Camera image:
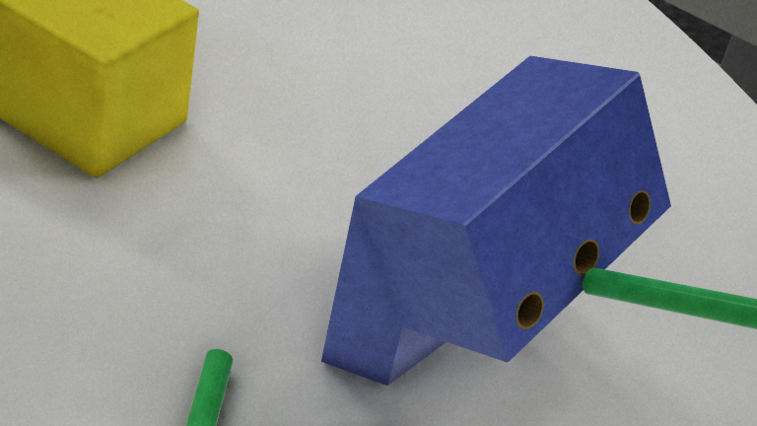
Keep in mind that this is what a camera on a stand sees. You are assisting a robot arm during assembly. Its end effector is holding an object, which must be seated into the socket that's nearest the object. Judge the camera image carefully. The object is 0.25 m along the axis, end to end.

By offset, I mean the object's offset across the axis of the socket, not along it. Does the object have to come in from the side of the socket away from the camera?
Yes

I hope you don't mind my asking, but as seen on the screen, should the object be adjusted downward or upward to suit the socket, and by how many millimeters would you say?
Upward, 6 mm

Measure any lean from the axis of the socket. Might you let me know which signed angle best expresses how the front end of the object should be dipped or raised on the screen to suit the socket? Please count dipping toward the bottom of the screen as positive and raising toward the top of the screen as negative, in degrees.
-2.8°
